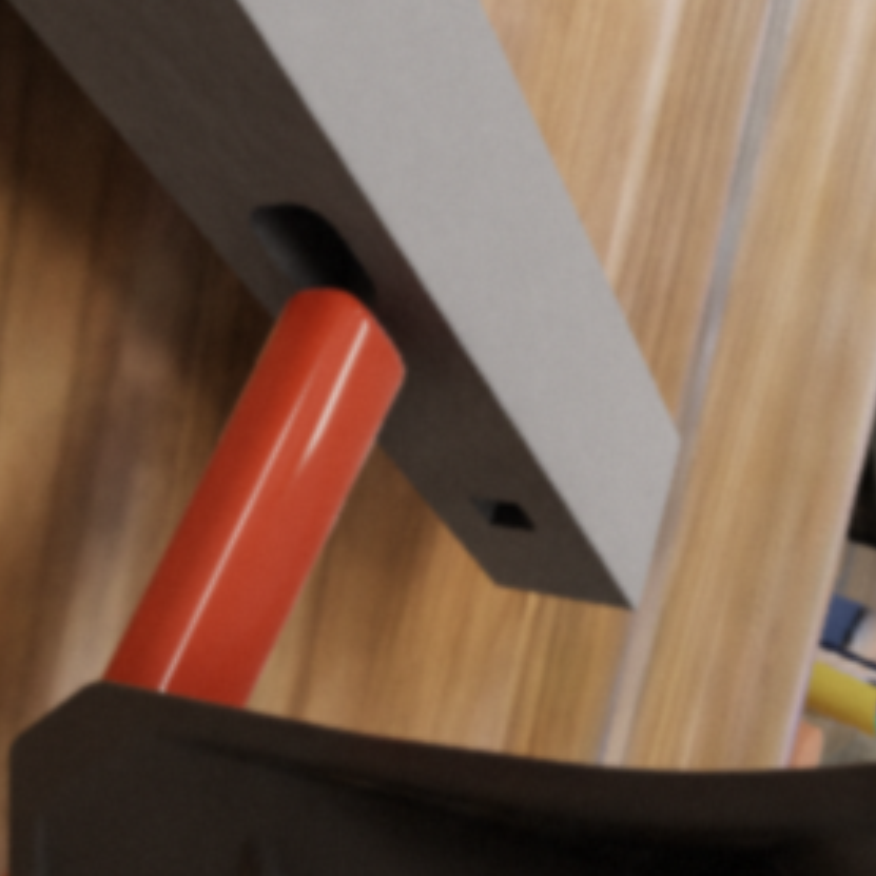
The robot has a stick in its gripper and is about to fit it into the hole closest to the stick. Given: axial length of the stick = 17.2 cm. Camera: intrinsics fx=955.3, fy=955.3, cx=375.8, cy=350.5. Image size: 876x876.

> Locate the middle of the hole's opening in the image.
[314, 258]
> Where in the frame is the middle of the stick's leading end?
[355, 322]
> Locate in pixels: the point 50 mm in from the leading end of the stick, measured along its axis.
[193, 648]
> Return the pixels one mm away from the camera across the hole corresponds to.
3.8
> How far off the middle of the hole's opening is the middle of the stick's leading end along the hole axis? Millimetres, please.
4.0 mm
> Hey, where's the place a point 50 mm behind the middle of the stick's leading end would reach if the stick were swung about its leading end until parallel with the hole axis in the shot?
[195, 649]
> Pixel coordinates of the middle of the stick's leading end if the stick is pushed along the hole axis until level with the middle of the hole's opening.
[365, 301]
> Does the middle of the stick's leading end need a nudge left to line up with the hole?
Yes
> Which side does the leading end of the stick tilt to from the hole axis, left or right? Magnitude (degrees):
0°
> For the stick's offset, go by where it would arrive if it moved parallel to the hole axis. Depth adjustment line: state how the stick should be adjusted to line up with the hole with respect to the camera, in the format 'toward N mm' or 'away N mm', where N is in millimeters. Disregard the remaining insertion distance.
toward 3.7 mm
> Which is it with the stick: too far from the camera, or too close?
Too far from the camera, 3.7 mm.
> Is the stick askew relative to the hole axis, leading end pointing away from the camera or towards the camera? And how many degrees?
0°
